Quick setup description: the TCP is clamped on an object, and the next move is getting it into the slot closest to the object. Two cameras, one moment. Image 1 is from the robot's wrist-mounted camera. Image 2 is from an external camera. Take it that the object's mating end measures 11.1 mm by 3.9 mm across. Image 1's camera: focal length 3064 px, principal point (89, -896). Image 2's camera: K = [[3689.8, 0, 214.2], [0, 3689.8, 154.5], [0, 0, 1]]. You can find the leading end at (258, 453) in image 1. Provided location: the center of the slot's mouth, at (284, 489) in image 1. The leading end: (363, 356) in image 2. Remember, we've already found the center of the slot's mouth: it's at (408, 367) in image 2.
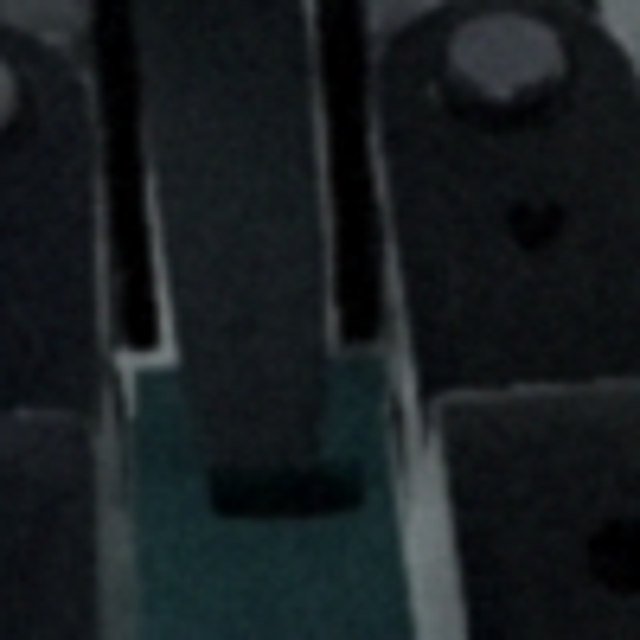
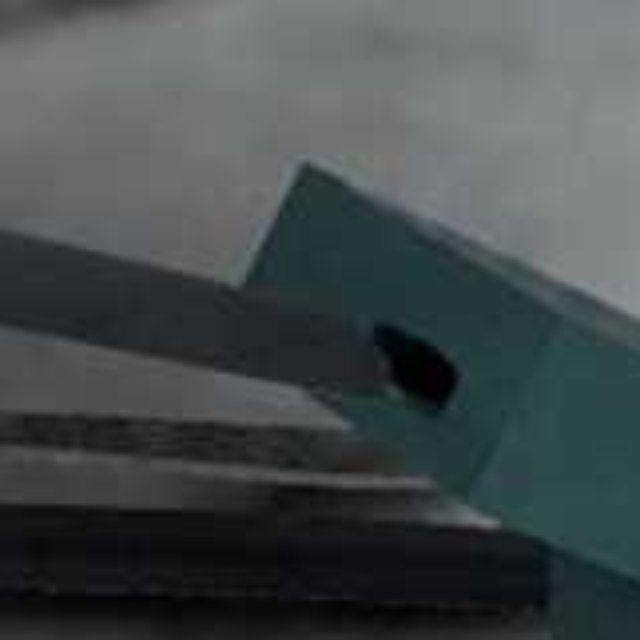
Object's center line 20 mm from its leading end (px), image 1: (247, 290)
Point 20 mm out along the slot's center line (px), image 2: (195, 273)
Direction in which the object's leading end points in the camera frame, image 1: [0.07, 0.82, 0.57]
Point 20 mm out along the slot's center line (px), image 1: (278, 370)
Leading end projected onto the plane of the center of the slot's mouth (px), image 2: (419, 380)
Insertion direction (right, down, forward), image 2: [0.76, 0.35, 0.55]

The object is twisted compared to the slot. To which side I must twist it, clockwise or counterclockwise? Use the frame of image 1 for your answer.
Counterclockwise

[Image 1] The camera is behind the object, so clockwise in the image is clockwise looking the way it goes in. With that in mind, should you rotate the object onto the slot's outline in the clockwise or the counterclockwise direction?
Rotate it in the counterclockwise direction.
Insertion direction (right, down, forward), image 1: [0.07, 0.72, 0.69]

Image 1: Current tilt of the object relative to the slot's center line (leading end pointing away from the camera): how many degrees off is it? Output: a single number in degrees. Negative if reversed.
-8.6

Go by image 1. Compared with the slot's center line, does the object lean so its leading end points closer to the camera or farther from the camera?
Closer
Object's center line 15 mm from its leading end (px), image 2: (187, 315)
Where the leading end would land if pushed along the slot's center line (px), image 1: (260, 484)
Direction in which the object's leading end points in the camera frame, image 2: [0.82, 0.21, 0.54]

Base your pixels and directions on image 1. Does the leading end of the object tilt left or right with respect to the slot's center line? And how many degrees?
0.0°
